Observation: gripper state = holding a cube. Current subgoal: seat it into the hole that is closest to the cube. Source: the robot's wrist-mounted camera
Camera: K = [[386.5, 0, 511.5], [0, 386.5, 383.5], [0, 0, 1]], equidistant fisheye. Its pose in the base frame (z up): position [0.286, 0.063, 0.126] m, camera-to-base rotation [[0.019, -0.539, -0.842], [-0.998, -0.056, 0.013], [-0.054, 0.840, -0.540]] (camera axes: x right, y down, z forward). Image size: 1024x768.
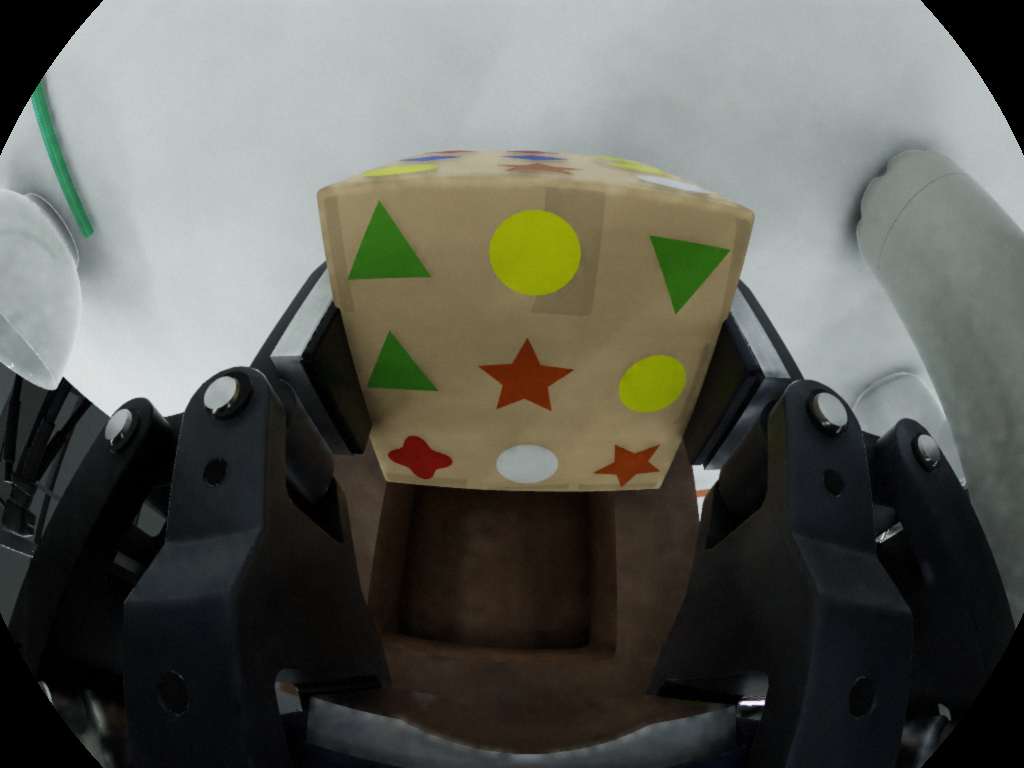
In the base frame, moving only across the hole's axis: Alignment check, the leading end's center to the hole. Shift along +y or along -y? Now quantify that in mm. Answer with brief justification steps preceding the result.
Move right ≈ -5.5 mm, along [0.00, -1.00, -0.02]
Move to the far side ≈ -30.1 mm, along [0.00, 0.02, -1.00]
y: -5.5 × -1.0 + -30.1 × 0.02 = 4.9 mm
Answer: +y, 4.9 mm
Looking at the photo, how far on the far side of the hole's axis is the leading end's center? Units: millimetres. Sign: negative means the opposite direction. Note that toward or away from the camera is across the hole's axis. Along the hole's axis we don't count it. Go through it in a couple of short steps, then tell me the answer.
Leading end at (523, 404), hole at (495, 542)
Gap along the axis ≈ 15.6 mm
Pushed straight in, it lands at (520, 432)
Its miss has a component of 111.2 px to the far side
Scale that way ≈ 3.7 px/mm
Offset = 111.2 / 3.7 = 30.1 mm
Answer: 30.1
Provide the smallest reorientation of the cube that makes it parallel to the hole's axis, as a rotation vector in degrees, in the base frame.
[0, -20, -1]
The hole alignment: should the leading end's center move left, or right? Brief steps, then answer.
Leading end at (523, 404), hole at (495, 542)
Gap along the axis ≈ 15.6 mm
Pushed straight in, it lands at (520, 432)
Its miss has a component of 21.4 px right
Scale that way ≈ 3.92 px/mm
Offset = 21.4 / 3.92 = 5.5 mm
Answer: Left
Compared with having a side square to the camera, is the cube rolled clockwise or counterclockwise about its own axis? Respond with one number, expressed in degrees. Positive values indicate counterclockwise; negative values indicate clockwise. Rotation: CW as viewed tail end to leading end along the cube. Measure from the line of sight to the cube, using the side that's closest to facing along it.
2
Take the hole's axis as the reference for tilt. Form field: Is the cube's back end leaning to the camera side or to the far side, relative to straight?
The back end leans 20° to the far side.
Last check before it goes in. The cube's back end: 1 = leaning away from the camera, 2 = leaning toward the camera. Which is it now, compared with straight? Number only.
1
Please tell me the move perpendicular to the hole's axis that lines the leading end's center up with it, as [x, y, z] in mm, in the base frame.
[0.0, 4.8, 30.2]
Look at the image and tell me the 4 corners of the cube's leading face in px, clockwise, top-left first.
(432, 342), (612, 349), (658, 494), (385, 487)
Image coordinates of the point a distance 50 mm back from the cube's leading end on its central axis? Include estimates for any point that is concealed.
(534, 183)
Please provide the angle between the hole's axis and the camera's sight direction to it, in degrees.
9°
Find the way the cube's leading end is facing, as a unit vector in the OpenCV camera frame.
[-0.03, 0.79, 0.61]
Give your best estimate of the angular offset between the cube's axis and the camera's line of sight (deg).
49°
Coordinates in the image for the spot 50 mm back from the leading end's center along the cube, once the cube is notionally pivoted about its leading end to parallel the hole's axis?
(538, 220)
